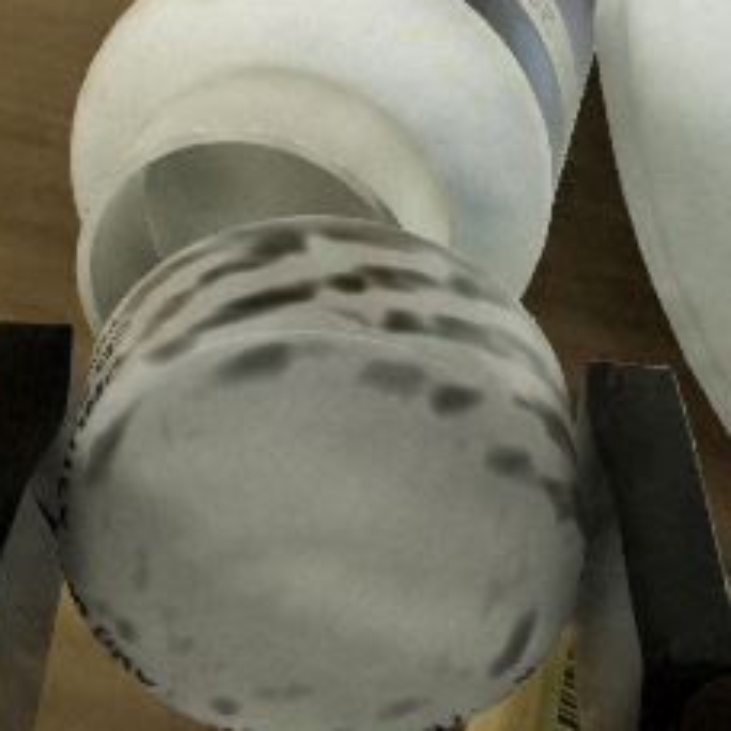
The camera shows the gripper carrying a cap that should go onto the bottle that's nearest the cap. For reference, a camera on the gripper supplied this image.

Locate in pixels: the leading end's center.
(325, 416)

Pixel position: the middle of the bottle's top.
(248, 293)

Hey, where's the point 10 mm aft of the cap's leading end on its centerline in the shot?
(320, 492)

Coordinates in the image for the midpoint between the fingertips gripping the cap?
(322, 428)

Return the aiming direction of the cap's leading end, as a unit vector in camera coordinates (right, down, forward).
[0.09, -0.38, 0.92]

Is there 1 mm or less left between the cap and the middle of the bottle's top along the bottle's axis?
no

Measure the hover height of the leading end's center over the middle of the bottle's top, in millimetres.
12.5

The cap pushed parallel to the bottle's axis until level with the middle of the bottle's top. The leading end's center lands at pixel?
(357, 337)

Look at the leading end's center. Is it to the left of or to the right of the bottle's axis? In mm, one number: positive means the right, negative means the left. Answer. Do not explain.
9.9

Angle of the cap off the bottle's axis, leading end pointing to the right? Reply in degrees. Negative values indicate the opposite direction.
-10
